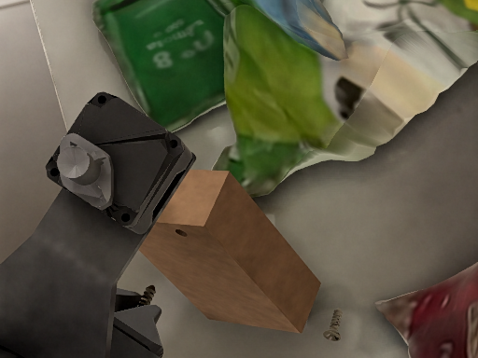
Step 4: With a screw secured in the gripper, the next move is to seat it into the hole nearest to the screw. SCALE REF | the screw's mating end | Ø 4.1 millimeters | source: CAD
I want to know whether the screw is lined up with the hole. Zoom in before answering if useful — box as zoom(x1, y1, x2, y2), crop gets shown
zoom(100, 210, 220, 330)
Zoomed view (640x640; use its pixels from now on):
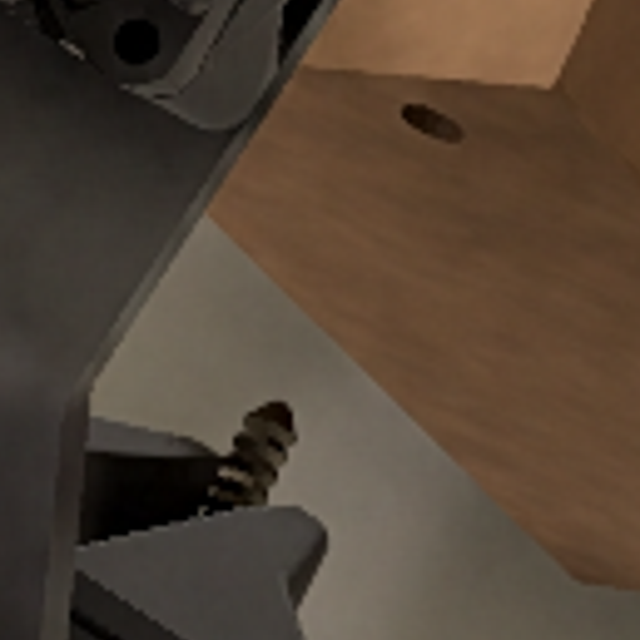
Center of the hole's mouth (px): (432, 123)
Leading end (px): (281, 404)
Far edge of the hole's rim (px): (426, 135)
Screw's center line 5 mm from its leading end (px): (251, 467)
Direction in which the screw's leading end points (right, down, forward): [0.38, -0.84, 0.39]
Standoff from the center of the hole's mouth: 22 mm
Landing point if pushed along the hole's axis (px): (408, 134)
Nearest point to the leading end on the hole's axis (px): (305, 395)

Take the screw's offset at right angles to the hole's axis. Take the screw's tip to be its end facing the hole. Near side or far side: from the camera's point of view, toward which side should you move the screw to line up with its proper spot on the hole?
Near side

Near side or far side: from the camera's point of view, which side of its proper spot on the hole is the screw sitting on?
Far side

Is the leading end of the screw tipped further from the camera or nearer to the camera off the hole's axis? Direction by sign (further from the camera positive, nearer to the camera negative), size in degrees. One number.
-3

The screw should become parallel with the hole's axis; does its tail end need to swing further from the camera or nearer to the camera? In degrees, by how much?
Nearer, 3°
